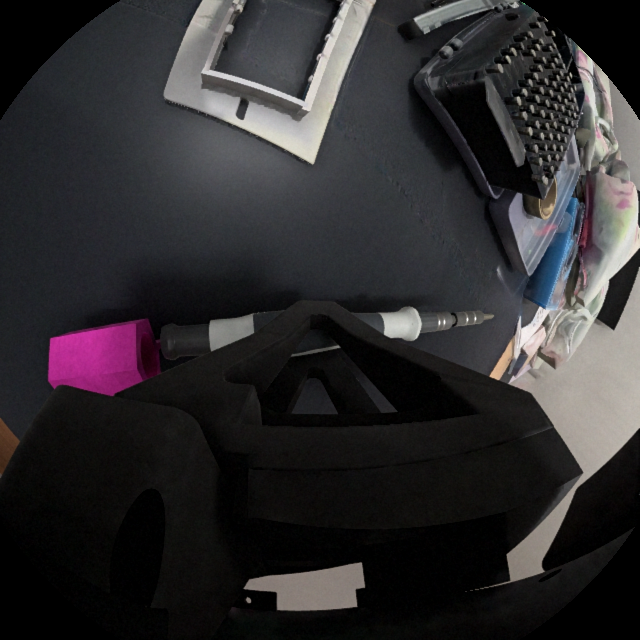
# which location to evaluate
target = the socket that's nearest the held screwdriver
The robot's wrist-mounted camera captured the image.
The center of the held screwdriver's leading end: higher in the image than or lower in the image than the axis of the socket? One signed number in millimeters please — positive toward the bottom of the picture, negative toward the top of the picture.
-4.5
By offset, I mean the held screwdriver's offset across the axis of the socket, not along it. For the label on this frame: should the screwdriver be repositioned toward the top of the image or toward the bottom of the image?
Bottom
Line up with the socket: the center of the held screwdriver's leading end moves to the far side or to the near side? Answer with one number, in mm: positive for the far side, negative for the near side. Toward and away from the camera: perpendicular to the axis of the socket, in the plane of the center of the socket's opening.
-7.6
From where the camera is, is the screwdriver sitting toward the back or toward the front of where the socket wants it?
back
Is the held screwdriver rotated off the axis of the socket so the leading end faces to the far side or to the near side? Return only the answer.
Far side
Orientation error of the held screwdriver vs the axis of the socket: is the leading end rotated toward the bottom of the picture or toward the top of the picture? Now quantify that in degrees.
Up, 5°
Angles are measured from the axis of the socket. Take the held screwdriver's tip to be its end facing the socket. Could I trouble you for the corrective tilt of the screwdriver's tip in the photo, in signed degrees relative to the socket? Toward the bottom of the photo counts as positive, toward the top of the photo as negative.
+5°
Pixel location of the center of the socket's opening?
(149, 357)
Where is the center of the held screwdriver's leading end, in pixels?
(165, 342)
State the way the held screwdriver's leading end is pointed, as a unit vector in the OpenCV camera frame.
[-0.96, 0.07, -0.26]
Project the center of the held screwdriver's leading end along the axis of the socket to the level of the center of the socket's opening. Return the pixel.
(153, 343)
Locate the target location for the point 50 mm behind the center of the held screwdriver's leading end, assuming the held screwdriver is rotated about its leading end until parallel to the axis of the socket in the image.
(293, 322)
